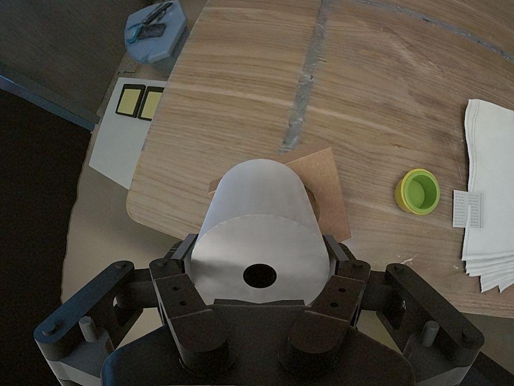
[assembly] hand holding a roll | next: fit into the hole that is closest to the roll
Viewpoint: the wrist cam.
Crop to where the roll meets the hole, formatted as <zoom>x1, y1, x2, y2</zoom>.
<zoom>120, 70, 380, 330</zoom>
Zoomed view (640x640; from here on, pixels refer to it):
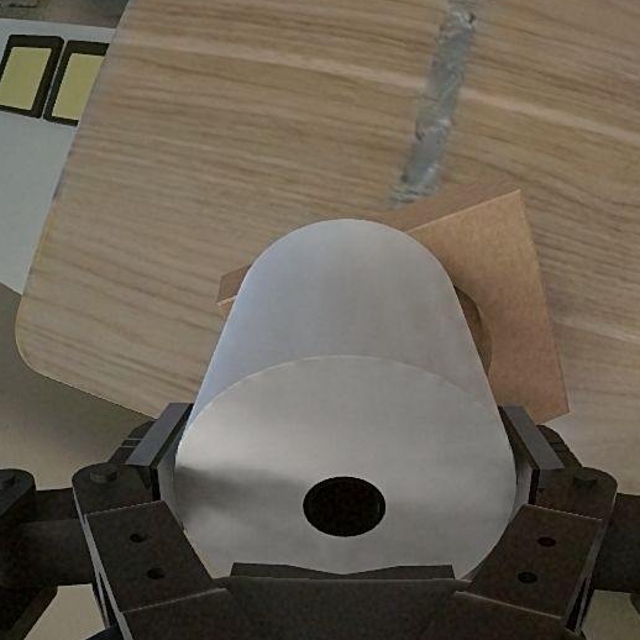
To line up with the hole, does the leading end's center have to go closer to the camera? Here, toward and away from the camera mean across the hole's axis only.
No
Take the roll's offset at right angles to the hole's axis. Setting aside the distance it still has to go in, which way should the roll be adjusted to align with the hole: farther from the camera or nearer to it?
Farther
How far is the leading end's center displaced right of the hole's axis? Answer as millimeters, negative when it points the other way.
-13.9
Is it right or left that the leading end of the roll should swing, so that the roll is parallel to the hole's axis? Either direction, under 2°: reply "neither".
Left
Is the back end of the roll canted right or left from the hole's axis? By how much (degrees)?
6° left
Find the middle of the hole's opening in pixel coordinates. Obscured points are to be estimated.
(401, 362)
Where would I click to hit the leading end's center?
(347, 327)
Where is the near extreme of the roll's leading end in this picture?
(311, 223)
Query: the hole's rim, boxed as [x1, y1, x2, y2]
[307, 275, 492, 438]
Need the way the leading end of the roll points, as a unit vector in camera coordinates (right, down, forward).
[0.02, -0.41, 0.91]
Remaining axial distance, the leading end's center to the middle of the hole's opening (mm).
28.2 mm
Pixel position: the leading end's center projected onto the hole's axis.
(417, 404)
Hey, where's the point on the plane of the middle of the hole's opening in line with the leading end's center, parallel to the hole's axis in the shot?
(337, 291)
